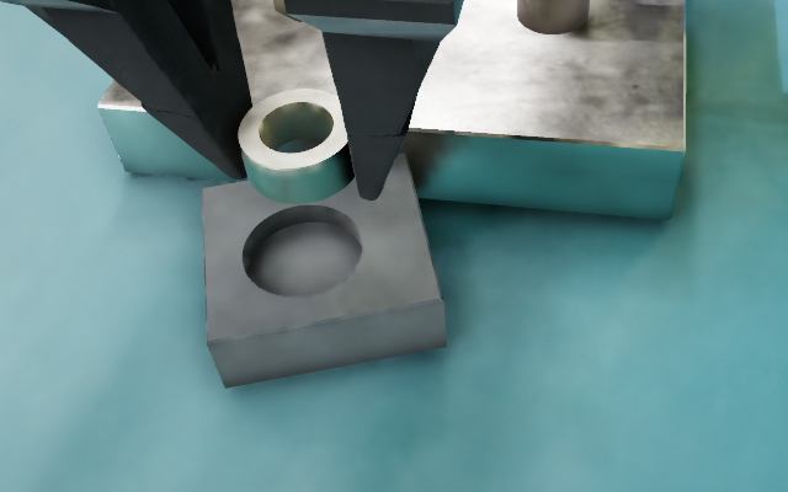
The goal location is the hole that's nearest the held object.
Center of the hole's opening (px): x=302, y=248
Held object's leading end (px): x=304, y=162
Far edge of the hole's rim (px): x=292, y=206
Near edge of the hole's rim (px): x=312, y=294
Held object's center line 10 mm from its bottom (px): x=296, y=128
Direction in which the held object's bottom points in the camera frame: [0.08, 0.64, 0.76]
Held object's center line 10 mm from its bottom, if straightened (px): x=296, y=128
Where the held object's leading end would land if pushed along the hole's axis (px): x=319, y=230

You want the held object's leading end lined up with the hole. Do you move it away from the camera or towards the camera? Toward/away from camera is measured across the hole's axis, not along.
Towards

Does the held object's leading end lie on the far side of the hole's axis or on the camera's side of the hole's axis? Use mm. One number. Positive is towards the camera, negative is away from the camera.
-4
